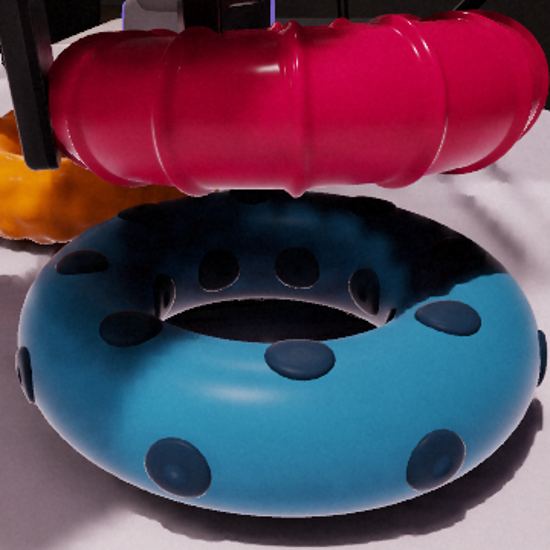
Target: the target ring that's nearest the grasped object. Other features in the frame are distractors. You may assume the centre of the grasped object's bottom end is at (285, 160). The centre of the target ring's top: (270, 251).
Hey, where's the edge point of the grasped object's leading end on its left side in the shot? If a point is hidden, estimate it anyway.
(92, 166)

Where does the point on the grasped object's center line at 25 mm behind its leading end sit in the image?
(282, 33)

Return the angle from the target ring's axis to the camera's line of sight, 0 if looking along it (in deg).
66°

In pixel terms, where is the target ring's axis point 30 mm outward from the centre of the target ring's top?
(273, 91)

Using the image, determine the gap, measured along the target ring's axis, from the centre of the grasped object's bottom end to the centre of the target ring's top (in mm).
11.3 mm

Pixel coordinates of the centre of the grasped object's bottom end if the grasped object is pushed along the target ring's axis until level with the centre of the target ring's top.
(284, 212)

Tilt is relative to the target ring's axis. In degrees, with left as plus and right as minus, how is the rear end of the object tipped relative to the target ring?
+2°

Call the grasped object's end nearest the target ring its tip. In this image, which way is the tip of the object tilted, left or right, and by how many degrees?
Right, 2 degrees

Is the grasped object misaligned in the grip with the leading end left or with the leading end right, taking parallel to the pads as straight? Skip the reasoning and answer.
Left

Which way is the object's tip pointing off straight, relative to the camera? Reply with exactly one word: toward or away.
toward

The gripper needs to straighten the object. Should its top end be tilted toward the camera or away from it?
toward

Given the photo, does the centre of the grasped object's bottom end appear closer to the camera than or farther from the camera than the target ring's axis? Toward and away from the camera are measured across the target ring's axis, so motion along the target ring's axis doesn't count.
Farther
